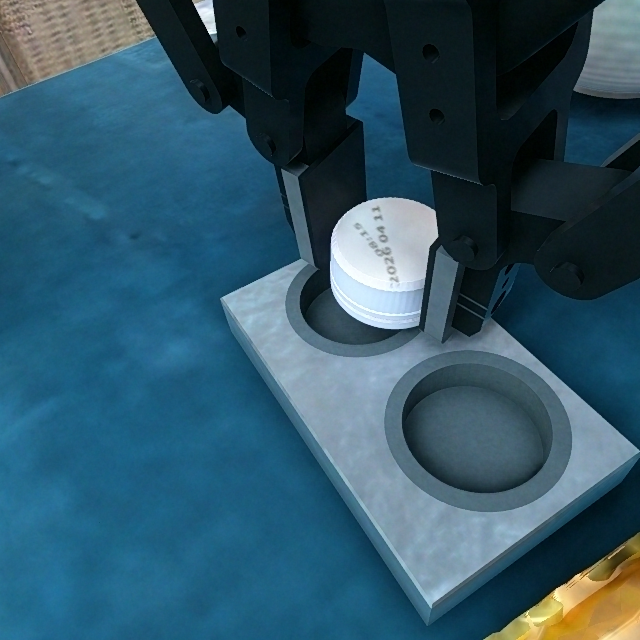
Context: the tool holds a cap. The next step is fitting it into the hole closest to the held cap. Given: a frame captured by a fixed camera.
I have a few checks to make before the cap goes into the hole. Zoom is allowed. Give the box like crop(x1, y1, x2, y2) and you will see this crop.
crop(190, 110, 520, 440)
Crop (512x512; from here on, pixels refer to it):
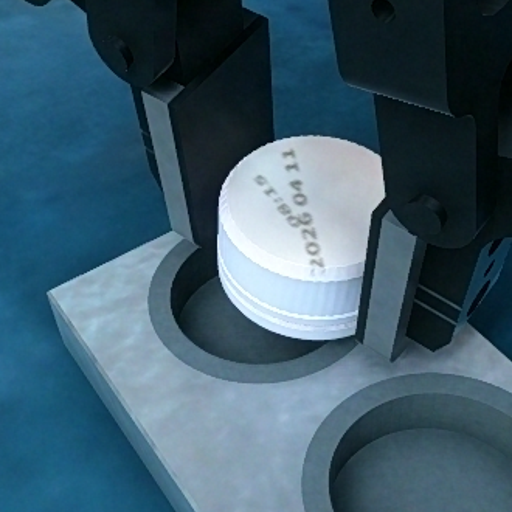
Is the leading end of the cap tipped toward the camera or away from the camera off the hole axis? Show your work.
Leading end at x=310, y=265
10 mm back along its center line: x=316, y=226
If it were straight, that would be at x=310, y=224
The difference has a component of 2.5 px toward the camera
At about 4.14 px/mm, that's 2.5 / 4.14 = 0.6 mm
Its upper end leans asin(0.6 / 10) = 3° that way, so its leading end points away from the camera
So: away
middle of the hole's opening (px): x=262, y=290
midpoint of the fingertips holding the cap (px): x=312, y=237
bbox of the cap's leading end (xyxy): [217, 198, 404, 341]
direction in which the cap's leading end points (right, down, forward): [0.01, 0.59, 0.81]
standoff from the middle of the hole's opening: 5.3 mm
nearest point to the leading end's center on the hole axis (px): x=260, y=270
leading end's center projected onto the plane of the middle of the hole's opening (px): x=310, y=285
